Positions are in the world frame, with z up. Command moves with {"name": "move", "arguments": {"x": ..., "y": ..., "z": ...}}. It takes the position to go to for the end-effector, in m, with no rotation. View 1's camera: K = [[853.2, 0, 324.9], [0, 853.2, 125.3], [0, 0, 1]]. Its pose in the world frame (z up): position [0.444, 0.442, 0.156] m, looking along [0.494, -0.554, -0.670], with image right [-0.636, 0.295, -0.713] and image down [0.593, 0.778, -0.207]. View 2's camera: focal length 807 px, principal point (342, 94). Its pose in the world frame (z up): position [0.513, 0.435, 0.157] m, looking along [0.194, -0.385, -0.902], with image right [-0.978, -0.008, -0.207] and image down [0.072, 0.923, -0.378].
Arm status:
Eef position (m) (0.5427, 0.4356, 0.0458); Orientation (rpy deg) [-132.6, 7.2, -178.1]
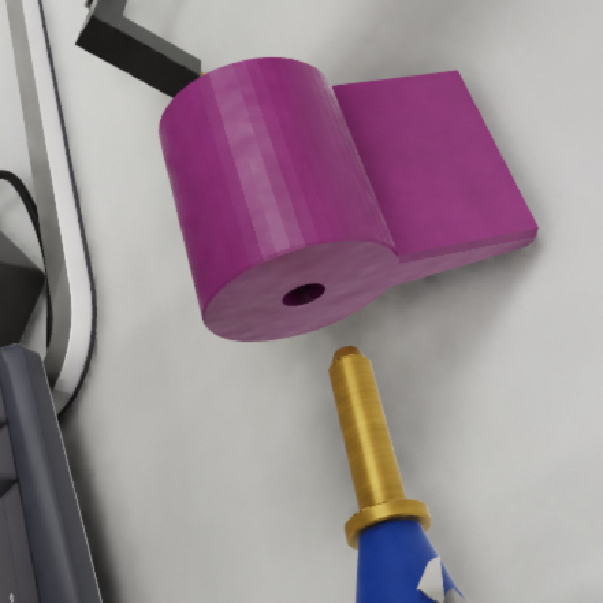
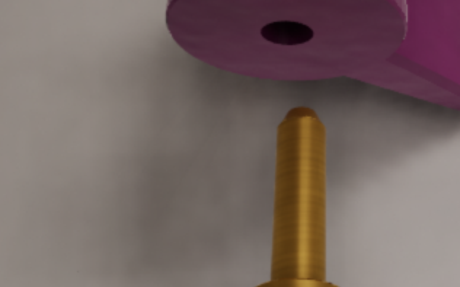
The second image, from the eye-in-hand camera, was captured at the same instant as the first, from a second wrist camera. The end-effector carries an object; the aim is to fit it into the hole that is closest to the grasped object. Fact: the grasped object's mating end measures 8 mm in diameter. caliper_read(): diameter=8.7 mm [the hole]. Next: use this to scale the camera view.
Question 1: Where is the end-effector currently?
(0.5427, 0.4356, 0.0458)
